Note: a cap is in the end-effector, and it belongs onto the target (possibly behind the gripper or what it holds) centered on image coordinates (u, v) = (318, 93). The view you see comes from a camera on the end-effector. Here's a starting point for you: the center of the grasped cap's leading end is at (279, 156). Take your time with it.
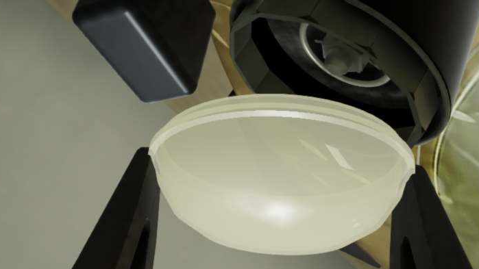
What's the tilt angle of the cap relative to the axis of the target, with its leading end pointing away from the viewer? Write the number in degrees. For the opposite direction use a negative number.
8

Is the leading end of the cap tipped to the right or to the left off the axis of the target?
Left

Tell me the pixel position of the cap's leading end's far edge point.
(260, 196)

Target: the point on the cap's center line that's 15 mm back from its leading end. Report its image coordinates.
(276, 219)

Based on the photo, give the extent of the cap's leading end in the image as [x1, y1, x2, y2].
[159, 93, 404, 197]

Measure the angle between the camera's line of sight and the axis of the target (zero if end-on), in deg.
63

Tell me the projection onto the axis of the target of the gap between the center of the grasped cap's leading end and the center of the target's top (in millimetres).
18.7

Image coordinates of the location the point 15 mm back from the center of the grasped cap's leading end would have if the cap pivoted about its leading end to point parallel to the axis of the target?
(244, 210)

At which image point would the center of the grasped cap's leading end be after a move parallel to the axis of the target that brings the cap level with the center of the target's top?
(319, 93)
